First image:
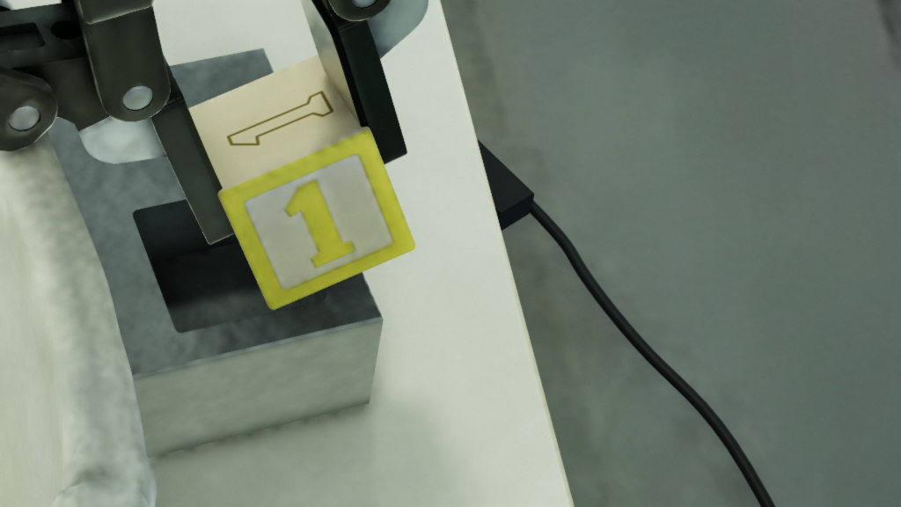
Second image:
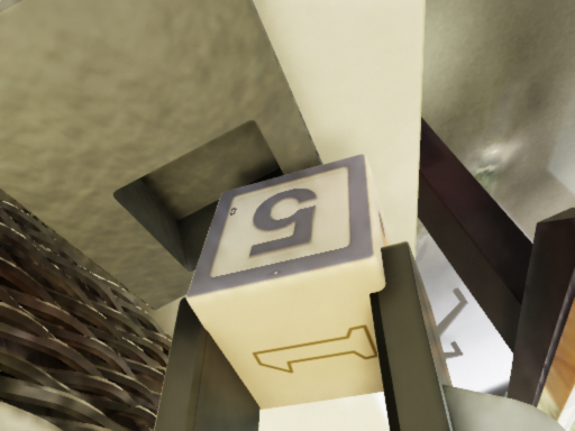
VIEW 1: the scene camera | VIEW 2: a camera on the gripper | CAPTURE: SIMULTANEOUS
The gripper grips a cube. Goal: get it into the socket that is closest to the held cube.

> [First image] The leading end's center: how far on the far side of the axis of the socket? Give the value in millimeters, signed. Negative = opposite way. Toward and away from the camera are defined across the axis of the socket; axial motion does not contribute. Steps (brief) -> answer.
The first image: leading end at (324, 237), socket at (229, 254)
The second image: leading end at (314, 231), socket at (217, 204)
Let g be the gap along the axis, d the offset away from the first image's camera, and s the offset to the right in the first image
s ≈ 18.1 mm
In the first image it looks 4.7 mm out along the axis: 0.62 g + 0.79 d - 0.03 s = 4.7
In the second image it looks 11.5 mm out along the axis: 0.7 g - 0.7 d + 0.11 s = 11.5
Solving: g = 11.3 mm, d = -2.3 mm
So: -2.3
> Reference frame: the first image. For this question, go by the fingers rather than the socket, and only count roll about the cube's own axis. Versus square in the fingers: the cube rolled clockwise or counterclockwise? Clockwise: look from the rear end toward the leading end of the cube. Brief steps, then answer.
Across its leading end, its midline runs from (252, 268) to (395, 206)
Square in the fingers, that would run from (253, 269) to (395, 205)
So it's rolled about 2° clockwise
So: clockwise
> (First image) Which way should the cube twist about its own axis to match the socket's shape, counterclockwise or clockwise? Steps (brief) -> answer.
Across its leading end, its midline runs from (252, 268) to (395, 206)
Matched to the socket, that would run from (253, 269) to (395, 205)
So it's rolled about 2° clockwise
So: counterclockwise
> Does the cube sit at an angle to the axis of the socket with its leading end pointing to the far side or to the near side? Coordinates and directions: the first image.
near side
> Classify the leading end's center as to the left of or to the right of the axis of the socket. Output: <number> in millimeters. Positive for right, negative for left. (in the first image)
18.1
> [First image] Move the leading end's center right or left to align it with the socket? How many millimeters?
left, 18.1 mm
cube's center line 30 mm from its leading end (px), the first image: (276, 118)
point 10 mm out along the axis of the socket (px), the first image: (231, 222)
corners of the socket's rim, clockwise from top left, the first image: (130, 210), (279, 179), (330, 298), (176, 334)
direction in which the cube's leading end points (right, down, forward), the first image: [0.26, 0.73, 0.63]
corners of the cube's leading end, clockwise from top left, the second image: (219, 190), (365, 150), (400, 268), (273, 295)
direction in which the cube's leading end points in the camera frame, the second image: [0.07, -0.58, 0.81]
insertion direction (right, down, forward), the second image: [-0.31, -0.68, 0.66]
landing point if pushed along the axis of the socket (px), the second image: (296, 196)
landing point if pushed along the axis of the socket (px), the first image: (319, 272)
